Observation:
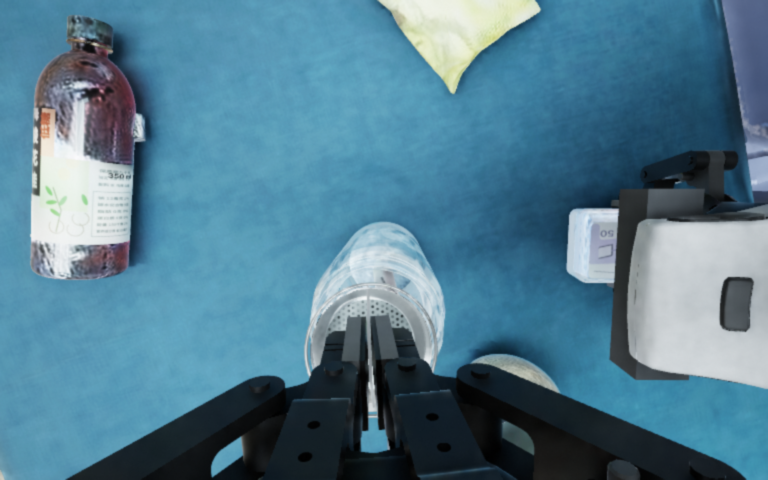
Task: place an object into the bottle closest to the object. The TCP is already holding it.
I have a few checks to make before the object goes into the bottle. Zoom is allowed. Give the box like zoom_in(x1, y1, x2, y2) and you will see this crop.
zoom_in(230, 170, 500, 440)
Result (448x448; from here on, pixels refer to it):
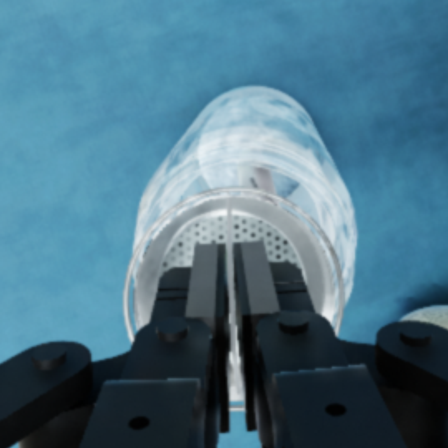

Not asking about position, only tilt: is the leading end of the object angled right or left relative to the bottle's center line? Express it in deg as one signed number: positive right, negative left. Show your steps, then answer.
Leading end at (231, 287)
10 mm back along its center line: (234, 295)
If it were straight, that would be at (229, 303)
The difference has a component of 4.1 px right
At about 4.28 px/mm, that's 4.1 / 4.28 = 1.0 mm
Its rear end leans asin(1.0 / 10) = 6° that way, so its leading end points left
Answer: -6

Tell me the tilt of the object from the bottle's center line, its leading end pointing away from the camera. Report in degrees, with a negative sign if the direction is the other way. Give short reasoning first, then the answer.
Leading end at (231, 287)
10 mm back along its center line: (234, 295)
If it were straight, that would be at (229, 303)
The difference has a component of 8.0 px closer to the camera
At about 4.12 px/mm, that's 8.0 / 4.12 = 1.9 mm
Its rear end leans asin(1.9 / 10) = 11° that way, so its leading end points farther from the camera
Answer: 11

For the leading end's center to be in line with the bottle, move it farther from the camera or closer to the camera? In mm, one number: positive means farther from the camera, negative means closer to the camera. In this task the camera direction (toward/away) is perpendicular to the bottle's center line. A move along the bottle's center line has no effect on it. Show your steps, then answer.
Leading end at (231, 287), bottle at (243, 264)
Gap along the axis ≈ 12.8 mm
Pushed straight in, it lands at (233, 270)
Its miss has a component of 6.9 px farther from the camera
Scale that way ≈ 3.66 px/mm
Offset = 6.9 / 3.66 = 1.9 mm
Answer: -1.9

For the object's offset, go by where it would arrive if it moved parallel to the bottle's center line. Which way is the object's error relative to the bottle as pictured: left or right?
Left

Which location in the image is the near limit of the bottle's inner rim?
(254, 165)

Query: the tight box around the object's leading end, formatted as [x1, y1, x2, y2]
[142, 198, 318, 378]

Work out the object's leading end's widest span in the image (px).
181 px

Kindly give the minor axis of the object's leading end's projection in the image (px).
175 px

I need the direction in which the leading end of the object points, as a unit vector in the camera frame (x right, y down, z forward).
[-0.10, 0.07, 0.99]
